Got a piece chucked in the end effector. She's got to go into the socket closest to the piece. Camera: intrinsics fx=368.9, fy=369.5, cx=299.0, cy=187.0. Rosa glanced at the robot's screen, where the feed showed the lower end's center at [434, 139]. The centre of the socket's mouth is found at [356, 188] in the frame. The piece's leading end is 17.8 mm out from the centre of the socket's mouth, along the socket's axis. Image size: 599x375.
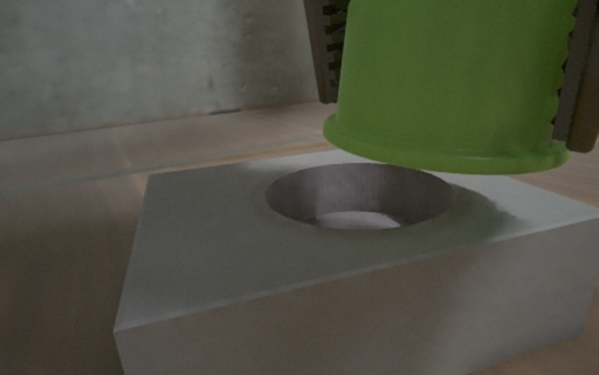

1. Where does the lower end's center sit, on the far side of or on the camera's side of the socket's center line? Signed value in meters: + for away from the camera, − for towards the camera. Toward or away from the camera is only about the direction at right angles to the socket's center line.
-0.015

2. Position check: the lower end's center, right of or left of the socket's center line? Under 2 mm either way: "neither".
Right

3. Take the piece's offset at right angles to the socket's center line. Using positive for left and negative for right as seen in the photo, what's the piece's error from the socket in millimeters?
-19 mm

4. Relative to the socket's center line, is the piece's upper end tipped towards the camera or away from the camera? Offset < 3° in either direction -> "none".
none
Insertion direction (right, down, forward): [0.05, 0.94, 0.34]

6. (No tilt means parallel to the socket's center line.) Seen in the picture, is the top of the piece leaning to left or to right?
right

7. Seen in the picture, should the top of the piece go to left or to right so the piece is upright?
left
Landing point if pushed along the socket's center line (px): [429, 212]
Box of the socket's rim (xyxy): [264, 162, 455, 229]
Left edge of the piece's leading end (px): [323, 130]
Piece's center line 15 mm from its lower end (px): [445, 68]
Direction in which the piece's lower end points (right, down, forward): [-0.02, 0.93, 0.36]
